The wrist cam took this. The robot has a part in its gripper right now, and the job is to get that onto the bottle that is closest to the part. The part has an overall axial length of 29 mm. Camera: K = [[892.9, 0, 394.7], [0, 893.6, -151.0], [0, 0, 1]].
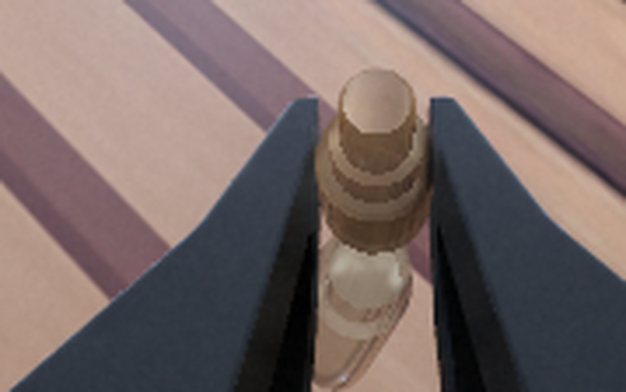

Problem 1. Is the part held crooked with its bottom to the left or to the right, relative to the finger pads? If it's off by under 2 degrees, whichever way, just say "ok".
ok
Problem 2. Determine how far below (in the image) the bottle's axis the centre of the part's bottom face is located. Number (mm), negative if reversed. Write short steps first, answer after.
Bottom at (376, 195), bottle at (368, 262)
Gap along the axis ≈ 5.7 mm
Pushed straight on, it lands at (372, 207)
Its miss has a component of 55.1 px toward the top of the picture
Scale that way ≈ 8.28 px/mm
Offset = 55.1 / 8.28 = 6.7 mm
Answer: -6.7
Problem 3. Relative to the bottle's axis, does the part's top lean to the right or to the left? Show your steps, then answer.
Bottom at (376, 195)
20 mm back along its center line: (376, 135)
If it were straight, that would be at (392, 140)
The difference has a component of 16.6 px to the left
At about 9.27 px/mm, that's 16.6 / 9.27 = 1.8 mm
Its top leans asin(1.8 / 20) = 5° that way, so its bottom points to the right
Answer: Left
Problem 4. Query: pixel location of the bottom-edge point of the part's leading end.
(375, 254)
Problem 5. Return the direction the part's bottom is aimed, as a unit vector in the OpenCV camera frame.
[-0.02, 0.62, 0.78]
